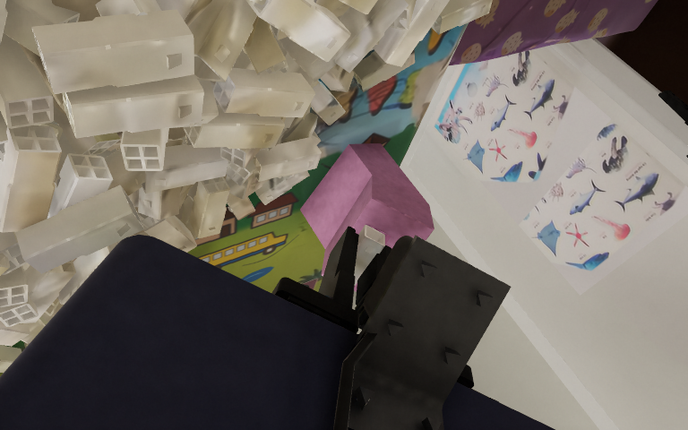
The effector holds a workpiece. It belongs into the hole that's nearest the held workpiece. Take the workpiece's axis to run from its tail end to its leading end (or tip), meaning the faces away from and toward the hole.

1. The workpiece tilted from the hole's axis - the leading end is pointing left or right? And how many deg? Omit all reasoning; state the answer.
right, 1°
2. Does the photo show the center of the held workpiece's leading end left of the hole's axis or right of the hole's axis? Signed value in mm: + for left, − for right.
+2
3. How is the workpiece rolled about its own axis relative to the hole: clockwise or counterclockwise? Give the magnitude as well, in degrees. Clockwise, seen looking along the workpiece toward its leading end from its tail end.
clockwise, 1°
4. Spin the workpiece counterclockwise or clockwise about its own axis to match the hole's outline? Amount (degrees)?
counterclockwise, 1°
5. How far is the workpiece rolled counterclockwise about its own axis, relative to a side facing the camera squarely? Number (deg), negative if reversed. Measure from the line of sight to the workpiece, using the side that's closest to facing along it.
-27
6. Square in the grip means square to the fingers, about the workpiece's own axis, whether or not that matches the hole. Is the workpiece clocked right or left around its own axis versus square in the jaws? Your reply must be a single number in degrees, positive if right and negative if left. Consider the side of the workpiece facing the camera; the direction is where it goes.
0
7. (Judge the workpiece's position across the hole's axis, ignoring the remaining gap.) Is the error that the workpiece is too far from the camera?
No
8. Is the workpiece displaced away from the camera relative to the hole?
No
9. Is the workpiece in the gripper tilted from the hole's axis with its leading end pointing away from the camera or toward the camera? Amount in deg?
away, 1°
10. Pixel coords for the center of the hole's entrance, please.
(363, 253)
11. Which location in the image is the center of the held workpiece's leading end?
(359, 251)
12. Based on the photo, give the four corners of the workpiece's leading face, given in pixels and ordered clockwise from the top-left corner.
(365, 224), (384, 234), (354, 277), (335, 268)
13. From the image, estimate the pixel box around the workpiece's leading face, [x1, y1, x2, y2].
[335, 224, 384, 277]
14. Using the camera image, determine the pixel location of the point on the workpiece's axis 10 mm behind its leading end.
(358, 264)
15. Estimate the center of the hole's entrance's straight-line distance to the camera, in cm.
23.6 cm
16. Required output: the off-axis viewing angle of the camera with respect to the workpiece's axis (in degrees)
32°
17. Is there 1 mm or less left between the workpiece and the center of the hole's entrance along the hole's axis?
no
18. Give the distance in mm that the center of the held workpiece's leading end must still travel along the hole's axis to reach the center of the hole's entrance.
21 mm
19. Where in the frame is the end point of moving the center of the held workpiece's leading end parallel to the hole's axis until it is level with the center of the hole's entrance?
(360, 227)
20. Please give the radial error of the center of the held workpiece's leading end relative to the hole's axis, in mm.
14 mm
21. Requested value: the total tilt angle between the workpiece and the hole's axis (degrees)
1°
